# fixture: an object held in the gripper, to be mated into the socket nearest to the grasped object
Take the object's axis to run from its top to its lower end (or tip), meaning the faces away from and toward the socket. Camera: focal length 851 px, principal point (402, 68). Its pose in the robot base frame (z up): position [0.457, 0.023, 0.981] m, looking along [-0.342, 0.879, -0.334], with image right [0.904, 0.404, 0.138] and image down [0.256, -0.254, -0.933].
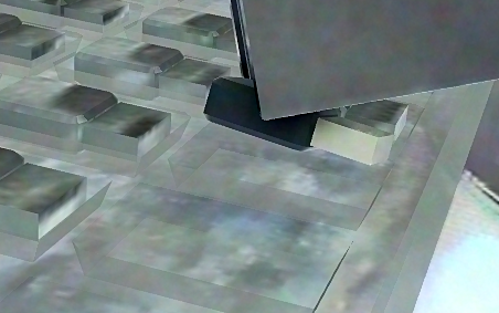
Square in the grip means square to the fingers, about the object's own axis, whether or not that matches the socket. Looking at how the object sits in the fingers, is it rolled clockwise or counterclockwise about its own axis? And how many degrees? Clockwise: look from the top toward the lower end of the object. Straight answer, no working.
clockwise, 29 degrees
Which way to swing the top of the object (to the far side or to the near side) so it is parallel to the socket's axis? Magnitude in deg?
near side, 17 degrees
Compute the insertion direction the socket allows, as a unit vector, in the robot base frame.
[0.00, 0.00, -1.00]
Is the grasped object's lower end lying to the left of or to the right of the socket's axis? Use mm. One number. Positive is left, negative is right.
-1.0
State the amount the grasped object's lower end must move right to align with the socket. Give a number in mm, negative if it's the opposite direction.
-1.0
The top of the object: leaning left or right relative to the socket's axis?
right
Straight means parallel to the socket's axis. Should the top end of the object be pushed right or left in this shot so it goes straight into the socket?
Left.
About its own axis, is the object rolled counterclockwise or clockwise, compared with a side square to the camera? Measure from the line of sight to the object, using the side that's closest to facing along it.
clockwise
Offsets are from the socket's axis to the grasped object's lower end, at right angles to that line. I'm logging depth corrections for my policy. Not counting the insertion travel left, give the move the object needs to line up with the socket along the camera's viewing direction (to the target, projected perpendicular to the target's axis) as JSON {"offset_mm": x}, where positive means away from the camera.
{"offset_mm": 4.0}
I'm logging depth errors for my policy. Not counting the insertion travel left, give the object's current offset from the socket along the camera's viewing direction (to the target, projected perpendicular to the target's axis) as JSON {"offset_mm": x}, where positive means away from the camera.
{"offset_mm": -4.0}
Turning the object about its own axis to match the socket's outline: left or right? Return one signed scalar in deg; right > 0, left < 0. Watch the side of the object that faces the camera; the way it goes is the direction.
+4
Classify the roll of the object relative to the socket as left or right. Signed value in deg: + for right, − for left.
-4
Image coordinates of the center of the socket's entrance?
(285, 160)
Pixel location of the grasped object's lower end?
(293, 143)
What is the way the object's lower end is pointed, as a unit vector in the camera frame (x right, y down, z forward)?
[-0.29, 0.96, 0.02]
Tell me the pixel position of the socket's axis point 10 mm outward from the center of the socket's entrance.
(291, 106)
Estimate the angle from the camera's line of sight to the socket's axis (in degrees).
63 degrees
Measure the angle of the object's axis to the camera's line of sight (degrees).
82 degrees
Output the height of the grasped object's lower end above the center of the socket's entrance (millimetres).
5.3 mm
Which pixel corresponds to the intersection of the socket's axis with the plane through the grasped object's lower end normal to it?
(288, 132)
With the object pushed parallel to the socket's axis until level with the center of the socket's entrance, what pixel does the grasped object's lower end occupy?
(290, 172)
